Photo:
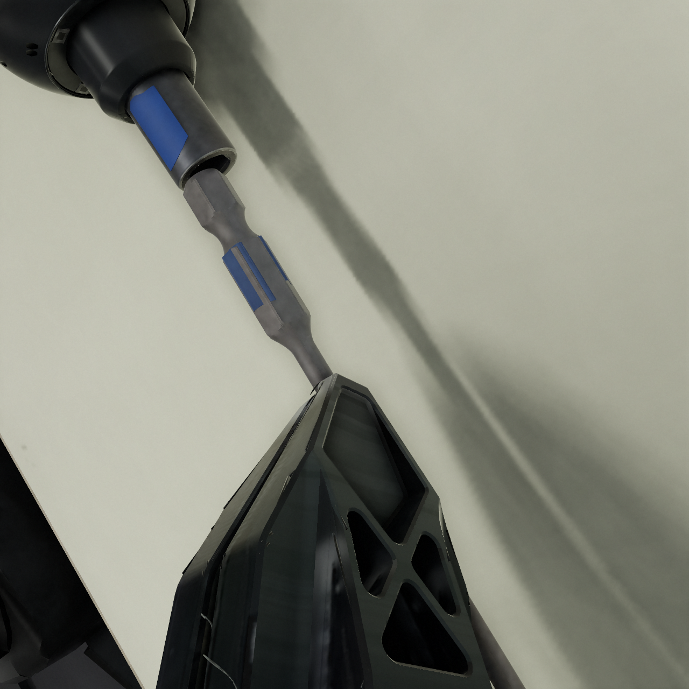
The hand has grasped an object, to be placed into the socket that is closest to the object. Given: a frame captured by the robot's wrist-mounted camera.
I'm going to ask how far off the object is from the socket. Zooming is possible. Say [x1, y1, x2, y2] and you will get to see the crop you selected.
[130, 130, 380, 380]
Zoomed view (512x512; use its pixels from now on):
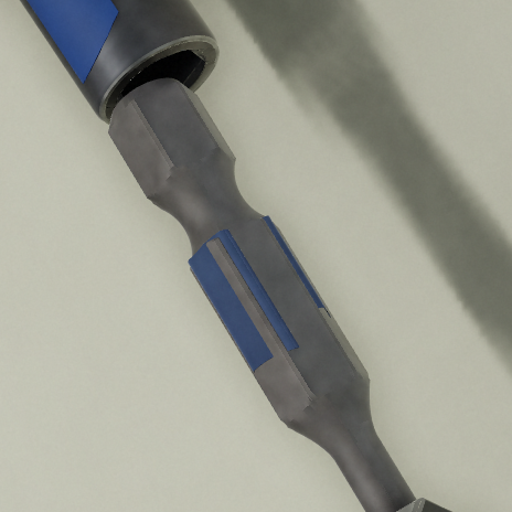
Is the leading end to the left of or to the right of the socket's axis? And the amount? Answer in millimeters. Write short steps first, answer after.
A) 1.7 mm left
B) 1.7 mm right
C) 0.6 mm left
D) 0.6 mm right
Leading end at (145, 101), socket at (162, 83)
Gap along the axis ≈ 1.1 mm
Pushed straight in, it lands at (137, 88)
Its miss has a component of 23.6 px left
Scale that way ≈ 13.87 px/mm
Offset = 23.6 / 13.87 = 1.7 mm
Answer: A
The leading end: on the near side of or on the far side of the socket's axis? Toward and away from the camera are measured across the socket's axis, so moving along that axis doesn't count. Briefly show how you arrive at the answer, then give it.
Leading end at (145, 101), socket at (162, 83)
Gap along the axis ≈ 1.1 mm
Pushed straight in, it lands at (137, 88)
Its miss has a component of 9.5 px to the near side
Scale that way ≈ 5.85 px/mm
Offset = 9.5 / 5.85 = 1.6 mm
Answer: near side
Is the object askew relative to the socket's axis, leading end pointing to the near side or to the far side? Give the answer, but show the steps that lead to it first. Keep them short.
If it were straight, the object would be seen about 67° from end-on
It's seen about 64° from end-on
Its tail end leans 67 - 64 = 3° to the near side, so its leading end points to the far side
Answer: far side
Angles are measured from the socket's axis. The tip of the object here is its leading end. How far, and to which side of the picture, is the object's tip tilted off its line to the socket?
3° to the right
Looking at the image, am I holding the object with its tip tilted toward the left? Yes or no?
No
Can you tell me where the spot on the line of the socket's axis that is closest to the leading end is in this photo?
(170, 96)
